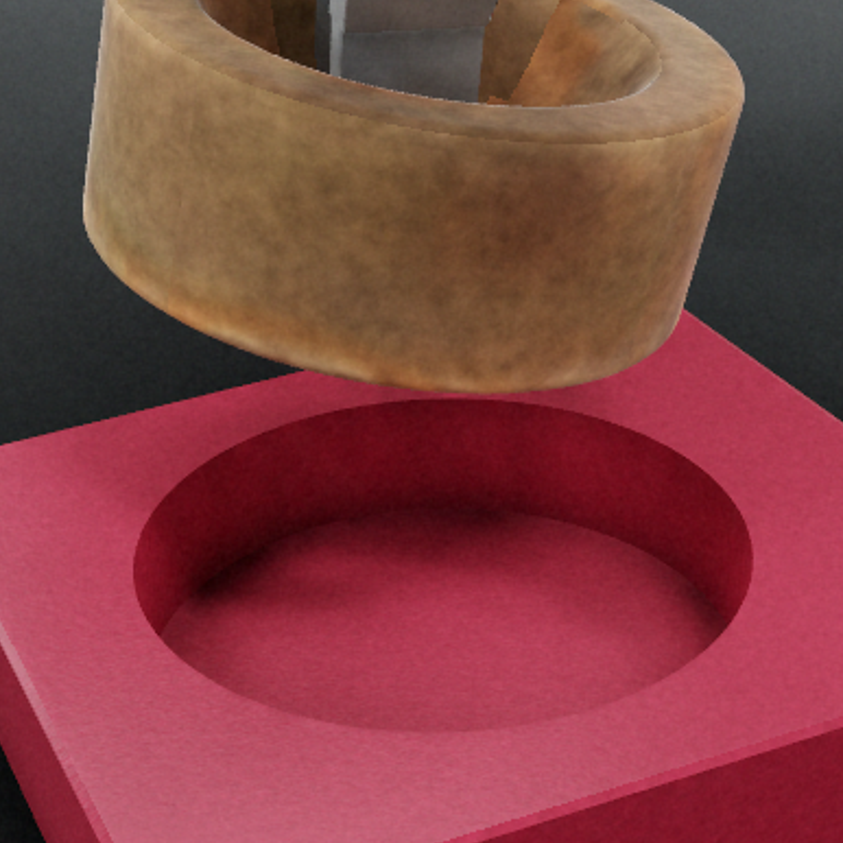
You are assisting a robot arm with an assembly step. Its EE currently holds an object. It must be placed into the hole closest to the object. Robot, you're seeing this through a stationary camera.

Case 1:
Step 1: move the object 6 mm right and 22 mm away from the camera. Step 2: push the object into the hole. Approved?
No. That move goes the wrong way. Tilt the object's top 12 degrees left, pivoting on its leading end. Shift the object 6 mm right and 22 mm toward the camera. Then guide it straight in.
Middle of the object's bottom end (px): (380, 253)
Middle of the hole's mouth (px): (437, 544)
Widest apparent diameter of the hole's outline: 619 px
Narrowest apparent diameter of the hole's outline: 332 px
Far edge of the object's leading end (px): (379, 145)
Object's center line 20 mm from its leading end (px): (409, 105)
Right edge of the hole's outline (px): (749, 534)
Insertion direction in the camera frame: [0.08, 0.82, 0.56]
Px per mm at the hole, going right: 7.8
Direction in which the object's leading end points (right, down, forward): [-0.13, 0.82, 0.56]
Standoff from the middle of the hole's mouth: 31 mm
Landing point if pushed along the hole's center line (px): (388, 459)
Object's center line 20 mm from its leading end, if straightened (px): (374, 104)
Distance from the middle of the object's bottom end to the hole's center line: 23 mm
